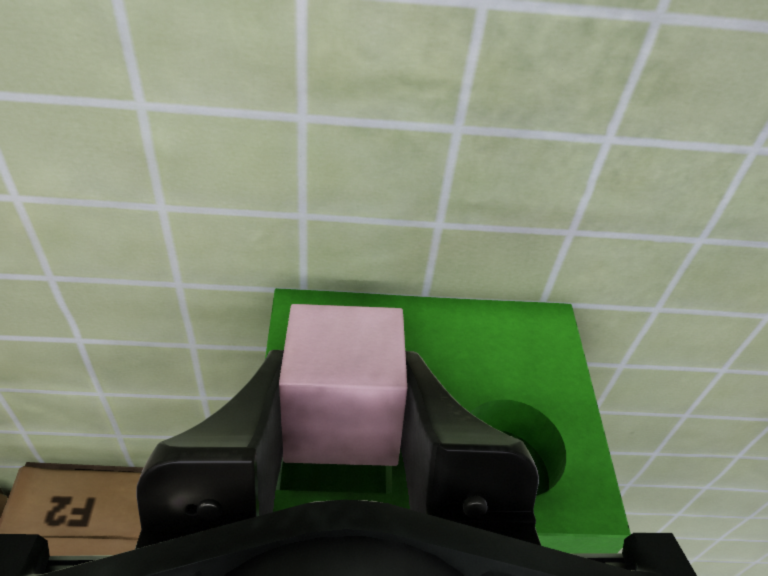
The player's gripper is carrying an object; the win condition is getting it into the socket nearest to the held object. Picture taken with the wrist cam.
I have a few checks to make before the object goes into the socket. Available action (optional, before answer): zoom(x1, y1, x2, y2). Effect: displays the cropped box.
zoom(220, 310, 440, 530)
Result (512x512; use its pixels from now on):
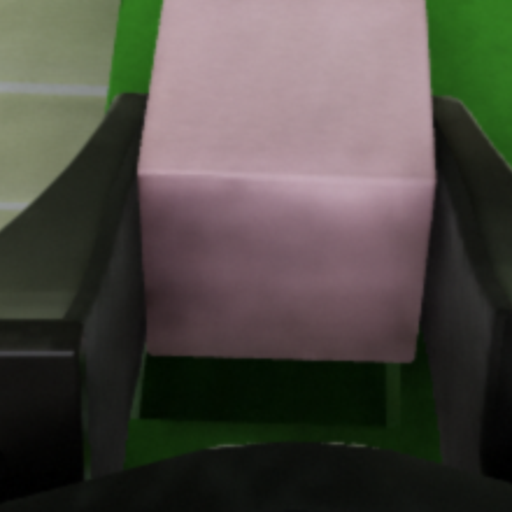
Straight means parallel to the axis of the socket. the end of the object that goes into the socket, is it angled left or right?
right
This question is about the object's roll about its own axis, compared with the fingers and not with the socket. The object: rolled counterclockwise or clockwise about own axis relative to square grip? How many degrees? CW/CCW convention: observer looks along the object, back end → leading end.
Clockwise, 1°
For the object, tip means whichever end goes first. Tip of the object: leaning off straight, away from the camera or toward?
Toward
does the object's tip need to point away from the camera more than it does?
yes
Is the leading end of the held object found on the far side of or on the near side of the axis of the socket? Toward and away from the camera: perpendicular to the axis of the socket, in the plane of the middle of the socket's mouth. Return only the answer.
Far side
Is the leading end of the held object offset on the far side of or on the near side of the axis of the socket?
Far side
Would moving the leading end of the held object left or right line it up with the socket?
Left
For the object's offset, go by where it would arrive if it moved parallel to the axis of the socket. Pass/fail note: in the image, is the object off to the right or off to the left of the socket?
Off to the right
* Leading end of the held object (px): (285, 258)
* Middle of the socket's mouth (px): (270, 301)
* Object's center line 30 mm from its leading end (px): (290, 102)
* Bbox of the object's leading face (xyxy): [145, 163, 414, 365]
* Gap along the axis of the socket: 5 mm
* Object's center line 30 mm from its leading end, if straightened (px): (295, 135)
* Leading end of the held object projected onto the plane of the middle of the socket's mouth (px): (284, 276)
